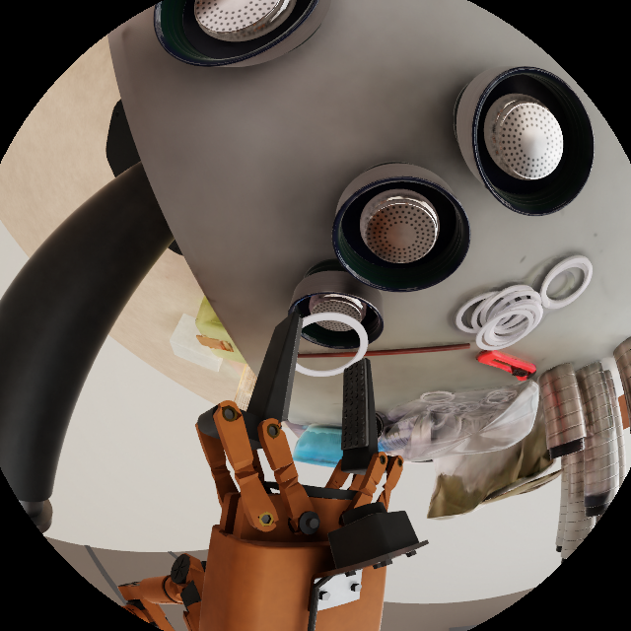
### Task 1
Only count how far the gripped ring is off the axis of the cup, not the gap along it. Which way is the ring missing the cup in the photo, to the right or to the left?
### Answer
It's missing it to the left.
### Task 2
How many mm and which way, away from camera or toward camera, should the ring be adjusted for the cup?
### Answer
4.2 mm toward the camera.
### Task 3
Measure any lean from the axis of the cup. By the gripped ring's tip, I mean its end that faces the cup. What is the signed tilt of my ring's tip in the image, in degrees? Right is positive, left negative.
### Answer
-13°
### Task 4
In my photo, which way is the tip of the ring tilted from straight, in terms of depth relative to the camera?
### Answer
Away from the camera
